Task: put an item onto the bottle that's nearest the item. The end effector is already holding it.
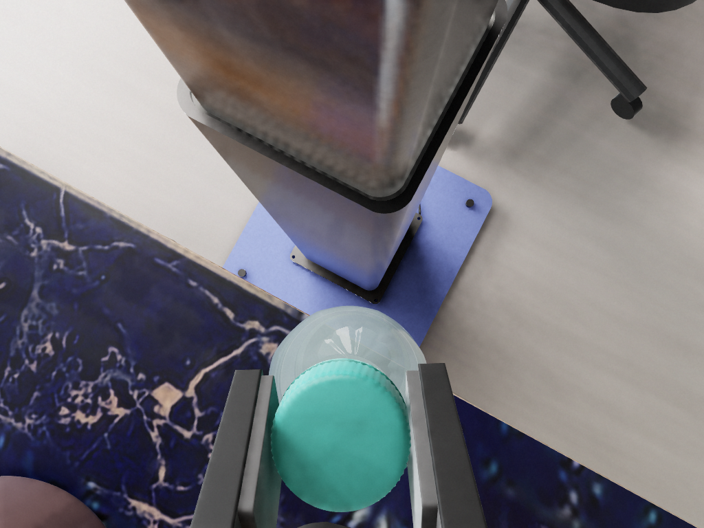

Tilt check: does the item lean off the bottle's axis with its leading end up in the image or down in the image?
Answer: up
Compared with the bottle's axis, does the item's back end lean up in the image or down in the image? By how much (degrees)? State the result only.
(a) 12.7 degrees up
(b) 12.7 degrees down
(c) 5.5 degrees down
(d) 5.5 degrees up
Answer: c
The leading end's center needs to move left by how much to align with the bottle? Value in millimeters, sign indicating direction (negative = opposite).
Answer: 0.6
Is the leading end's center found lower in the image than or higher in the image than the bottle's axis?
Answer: lower
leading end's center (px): (342, 423)
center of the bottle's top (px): (343, 410)
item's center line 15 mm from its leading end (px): (340, 441)
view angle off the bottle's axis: 8.8 degrees
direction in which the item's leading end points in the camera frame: [0.02, 0.02, 1.00]
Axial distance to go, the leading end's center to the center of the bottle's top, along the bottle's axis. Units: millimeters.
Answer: Can't tell exactly from nearly end-on: roughly 4 to 22 mm. A side view would help.
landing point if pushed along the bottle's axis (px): (345, 412)
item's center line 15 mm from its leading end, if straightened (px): (340, 434)
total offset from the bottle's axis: 0.8 mm
